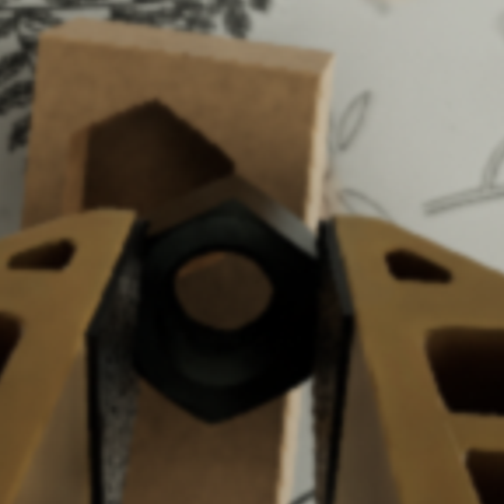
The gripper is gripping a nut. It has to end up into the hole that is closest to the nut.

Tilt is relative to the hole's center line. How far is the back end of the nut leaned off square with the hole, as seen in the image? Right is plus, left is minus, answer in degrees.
12°
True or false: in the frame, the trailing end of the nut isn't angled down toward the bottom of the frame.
True
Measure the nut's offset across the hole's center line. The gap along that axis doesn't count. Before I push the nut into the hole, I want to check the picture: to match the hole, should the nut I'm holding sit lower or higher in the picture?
higher
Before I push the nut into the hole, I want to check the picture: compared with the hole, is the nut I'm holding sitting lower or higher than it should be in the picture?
lower
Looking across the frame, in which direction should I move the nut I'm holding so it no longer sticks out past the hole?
To the left.
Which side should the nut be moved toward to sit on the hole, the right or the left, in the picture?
left
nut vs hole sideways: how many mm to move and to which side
11.5 mm, left
